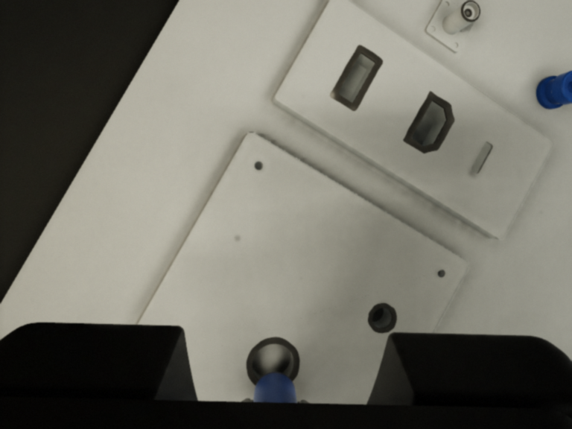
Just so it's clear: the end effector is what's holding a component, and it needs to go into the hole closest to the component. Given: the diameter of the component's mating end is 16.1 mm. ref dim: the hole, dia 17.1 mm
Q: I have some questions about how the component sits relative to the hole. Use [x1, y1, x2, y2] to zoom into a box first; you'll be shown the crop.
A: [200, 279, 350, 429]
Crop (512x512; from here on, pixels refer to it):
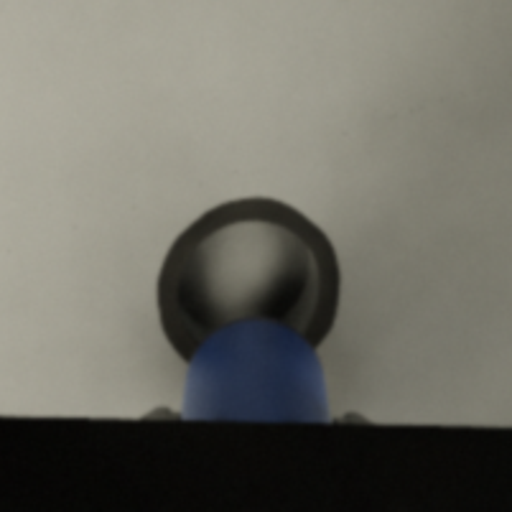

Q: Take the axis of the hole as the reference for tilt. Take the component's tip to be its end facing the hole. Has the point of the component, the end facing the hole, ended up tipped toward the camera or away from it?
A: Away from it

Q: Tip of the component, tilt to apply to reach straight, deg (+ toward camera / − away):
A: 9°

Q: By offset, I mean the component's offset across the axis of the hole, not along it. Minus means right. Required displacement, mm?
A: -2.9 mm

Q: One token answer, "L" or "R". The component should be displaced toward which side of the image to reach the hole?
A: R

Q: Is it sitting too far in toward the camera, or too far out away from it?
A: Too far out away from it

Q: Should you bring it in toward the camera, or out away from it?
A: In toward the camera

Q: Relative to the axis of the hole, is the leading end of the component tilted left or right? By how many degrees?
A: Right, 6°

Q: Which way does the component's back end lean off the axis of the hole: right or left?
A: Left

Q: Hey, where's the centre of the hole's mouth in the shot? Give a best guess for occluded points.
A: (249, 292)

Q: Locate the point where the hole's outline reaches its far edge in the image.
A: (272, 358)

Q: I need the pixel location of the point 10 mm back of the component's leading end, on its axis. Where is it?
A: (254, 416)

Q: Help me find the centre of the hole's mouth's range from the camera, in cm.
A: 18.9 cm

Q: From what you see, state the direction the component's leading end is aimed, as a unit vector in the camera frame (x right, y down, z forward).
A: [-0.02, 0.07, 1.00]

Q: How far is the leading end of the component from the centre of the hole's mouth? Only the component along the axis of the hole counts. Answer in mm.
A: 5.2 mm

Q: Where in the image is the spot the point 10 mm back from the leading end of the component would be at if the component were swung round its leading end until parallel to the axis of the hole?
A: (268, 427)

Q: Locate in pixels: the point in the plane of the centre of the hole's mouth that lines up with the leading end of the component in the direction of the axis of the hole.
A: (248, 366)

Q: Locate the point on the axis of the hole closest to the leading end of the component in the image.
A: (256, 309)
